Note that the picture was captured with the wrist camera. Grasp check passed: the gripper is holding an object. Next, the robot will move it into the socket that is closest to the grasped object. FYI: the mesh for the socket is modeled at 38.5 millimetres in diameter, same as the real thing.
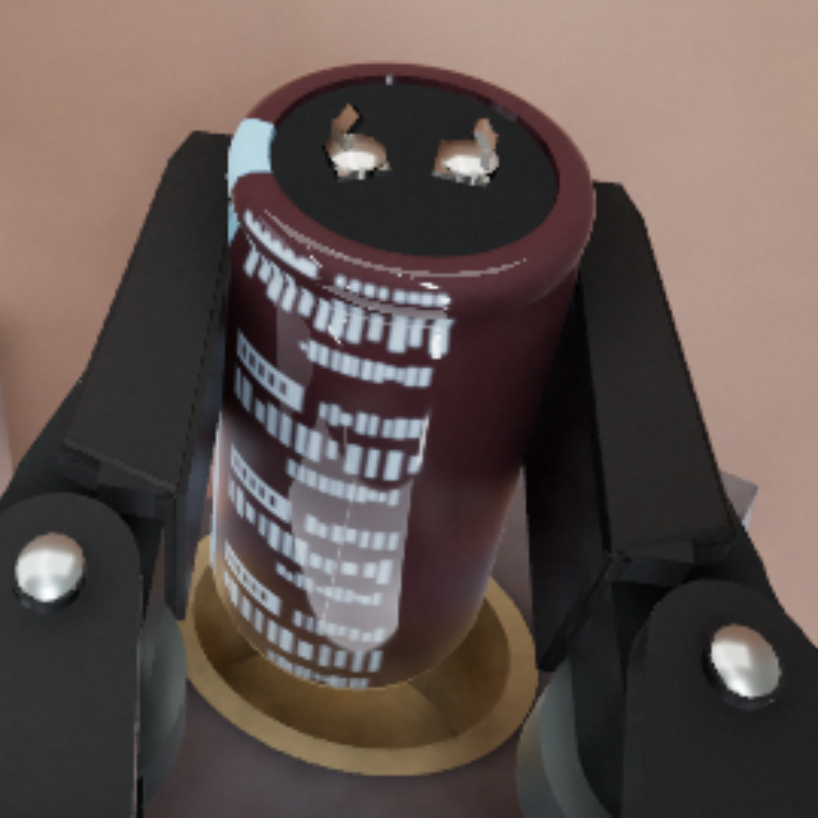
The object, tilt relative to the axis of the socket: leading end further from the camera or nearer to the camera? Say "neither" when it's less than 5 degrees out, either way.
further
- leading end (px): (347, 557)
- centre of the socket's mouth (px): (351, 619)
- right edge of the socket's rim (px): (510, 658)
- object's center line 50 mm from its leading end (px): (398, 245)
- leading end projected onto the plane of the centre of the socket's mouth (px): (336, 618)
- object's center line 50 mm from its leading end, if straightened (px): (418, 157)
